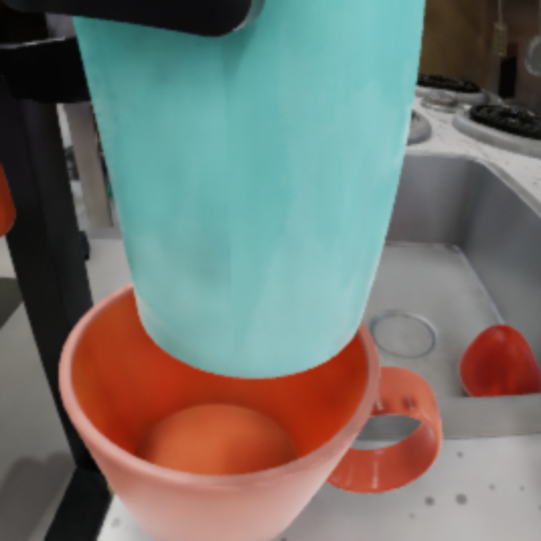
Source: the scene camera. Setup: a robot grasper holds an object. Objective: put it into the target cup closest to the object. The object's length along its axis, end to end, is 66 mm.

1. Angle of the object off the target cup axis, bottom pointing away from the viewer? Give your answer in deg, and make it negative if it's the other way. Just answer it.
0

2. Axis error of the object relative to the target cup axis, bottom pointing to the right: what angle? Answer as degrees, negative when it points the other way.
0

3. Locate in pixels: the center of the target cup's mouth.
(220, 346)

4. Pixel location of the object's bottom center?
(250, 302)

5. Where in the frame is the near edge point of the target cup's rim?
(206, 474)

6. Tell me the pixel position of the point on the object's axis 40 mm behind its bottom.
(249, 47)

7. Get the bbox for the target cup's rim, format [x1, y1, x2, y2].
[71, 267, 367, 472]

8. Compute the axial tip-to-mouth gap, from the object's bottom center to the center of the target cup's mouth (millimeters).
10 mm

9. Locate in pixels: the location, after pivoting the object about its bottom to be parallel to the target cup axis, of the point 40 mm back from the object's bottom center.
(249, 47)

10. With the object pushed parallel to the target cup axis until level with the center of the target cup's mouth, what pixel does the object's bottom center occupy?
(247, 348)
